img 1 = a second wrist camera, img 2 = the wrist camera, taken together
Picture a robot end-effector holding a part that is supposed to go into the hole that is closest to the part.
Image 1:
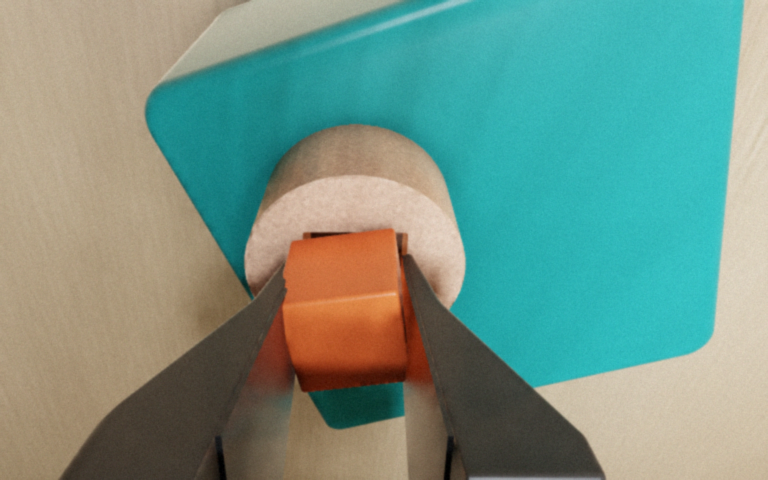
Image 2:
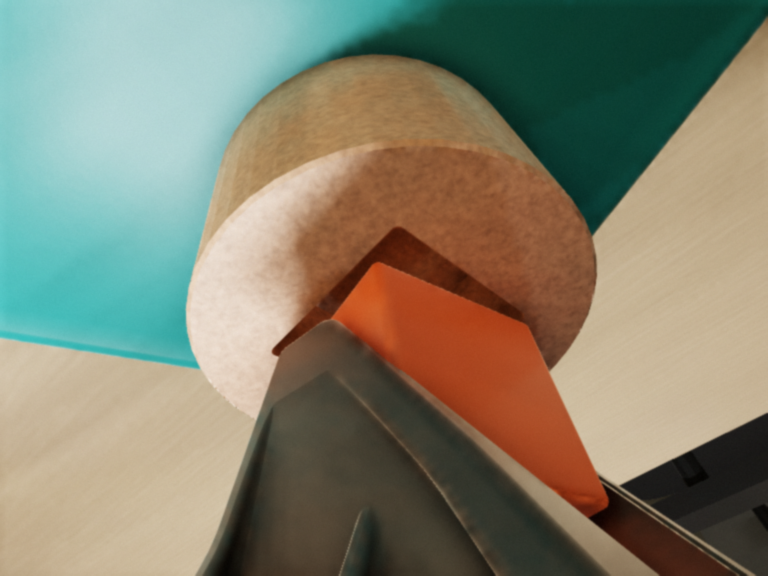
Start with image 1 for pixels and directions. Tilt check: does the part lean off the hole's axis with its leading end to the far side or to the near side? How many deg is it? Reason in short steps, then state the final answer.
Leading end at [351, 275]
20 mm back along its center line: [348, 321]
If it were straight, that would be at [349, 323]
The difference has a component of 2.0 px to the near side
At about 2.81 px/mm, that's 2.0 / 2.81 = 0.7 mm
Its rear end leans asin(0.7 / 20) = 2° that way, so its leading end points to the far side
=> 2 deg to the far side
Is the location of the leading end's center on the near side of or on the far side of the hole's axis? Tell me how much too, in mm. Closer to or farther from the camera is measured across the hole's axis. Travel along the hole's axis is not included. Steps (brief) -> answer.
Image 1: leading end at [351, 275], hole at [355, 274]
Image 2: leading end at [401, 353], hole at [400, 333]
Let g be the gap along the axis, d the offset away from image 1's camera, and s the offset to the right in image 1
s ≈ -1.3 mm
In image 1 it looks 0.4 mm out along the axis: 0.62 g + 0.79 d + 0.01 s = 0.4
In image 2 it looks 3.1 mm out along the axis: 0.73 g - 0.4 d - 0.56 s = 3.1
Solving: g = 2.5 mm, d = -1.4 mm
=> 1.4 mm to the near side
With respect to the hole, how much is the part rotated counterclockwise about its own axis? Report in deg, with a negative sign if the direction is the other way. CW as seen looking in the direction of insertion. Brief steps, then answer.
Across its leading end, its midline runs from [302, 281] to [400, 269]
Matched to the hole, that would run from [301, 275] to [401, 276]
So it's rolled about 9° counterclockwise
=> 9
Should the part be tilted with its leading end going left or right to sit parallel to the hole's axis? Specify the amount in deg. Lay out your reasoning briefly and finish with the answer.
Leading end at [351, 275]
20 mm back along its center line: [348, 321]
If it were straight, that would be at [349, 323]
The difference has a component of 1.2 px left
At about 3.83 px/mm, that's 1.2 / 3.83 = 0.3 mm
Its rear end leans asin(0.3 / 20) = 1° that way, so its leading end points right
=> 1 deg left
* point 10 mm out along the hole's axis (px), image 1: [355, 296]
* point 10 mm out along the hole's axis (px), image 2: [411, 381]
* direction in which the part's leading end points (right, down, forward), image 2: [-0.12, -0.67, 0.73]
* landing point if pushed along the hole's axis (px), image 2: [399, 342]
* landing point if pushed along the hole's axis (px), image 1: [351, 270]
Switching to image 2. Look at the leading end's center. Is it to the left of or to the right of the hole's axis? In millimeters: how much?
0.4 mm left
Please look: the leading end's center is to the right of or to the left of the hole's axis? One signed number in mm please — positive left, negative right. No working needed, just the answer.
0.4
